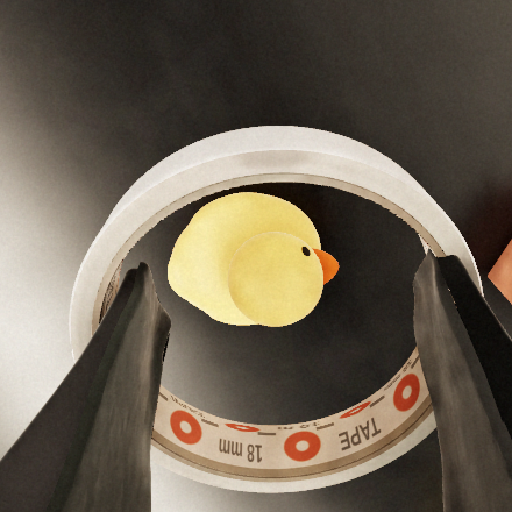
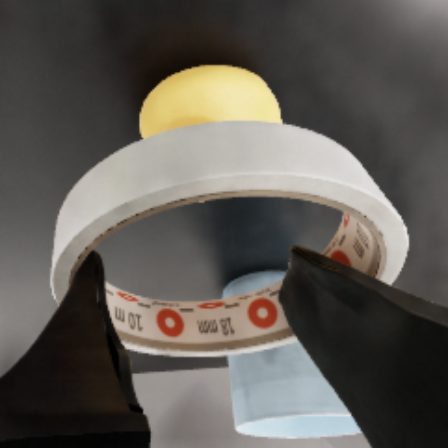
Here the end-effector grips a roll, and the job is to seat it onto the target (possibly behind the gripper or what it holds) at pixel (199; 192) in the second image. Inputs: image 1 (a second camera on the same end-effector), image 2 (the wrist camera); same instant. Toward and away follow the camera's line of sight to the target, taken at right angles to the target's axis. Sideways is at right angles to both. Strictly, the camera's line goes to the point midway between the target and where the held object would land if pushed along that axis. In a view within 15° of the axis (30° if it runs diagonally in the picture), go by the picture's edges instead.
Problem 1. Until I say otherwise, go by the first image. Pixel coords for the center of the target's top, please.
(276, 298)
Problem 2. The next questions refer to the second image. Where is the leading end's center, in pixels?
(202, 237)
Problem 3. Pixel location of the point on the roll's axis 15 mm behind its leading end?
(213, 282)
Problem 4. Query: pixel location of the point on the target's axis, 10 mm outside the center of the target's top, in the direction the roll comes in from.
(205, 218)
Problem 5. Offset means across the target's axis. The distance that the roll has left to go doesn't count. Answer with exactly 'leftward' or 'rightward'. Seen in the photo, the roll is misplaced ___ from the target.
leftward
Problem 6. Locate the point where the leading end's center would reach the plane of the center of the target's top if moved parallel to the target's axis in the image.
(194, 200)
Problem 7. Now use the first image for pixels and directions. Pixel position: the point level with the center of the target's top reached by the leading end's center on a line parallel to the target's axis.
(277, 283)
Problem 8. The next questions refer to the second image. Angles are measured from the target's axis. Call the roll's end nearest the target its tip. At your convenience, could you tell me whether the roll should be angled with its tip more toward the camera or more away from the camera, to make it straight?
Toward
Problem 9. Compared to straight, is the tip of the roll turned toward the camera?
No
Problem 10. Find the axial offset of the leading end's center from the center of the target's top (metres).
0.014 m
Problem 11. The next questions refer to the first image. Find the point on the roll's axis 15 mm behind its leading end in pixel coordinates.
(282, 343)
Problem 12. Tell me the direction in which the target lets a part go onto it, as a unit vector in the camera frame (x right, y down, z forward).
[-0.06, -0.36, 0.93]
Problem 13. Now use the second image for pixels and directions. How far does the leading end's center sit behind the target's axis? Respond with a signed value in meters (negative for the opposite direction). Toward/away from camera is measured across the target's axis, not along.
0.004
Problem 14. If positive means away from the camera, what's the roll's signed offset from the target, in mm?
+4 mm
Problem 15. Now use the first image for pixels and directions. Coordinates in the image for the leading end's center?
(278, 307)
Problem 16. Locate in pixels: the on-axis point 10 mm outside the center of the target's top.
(277, 315)
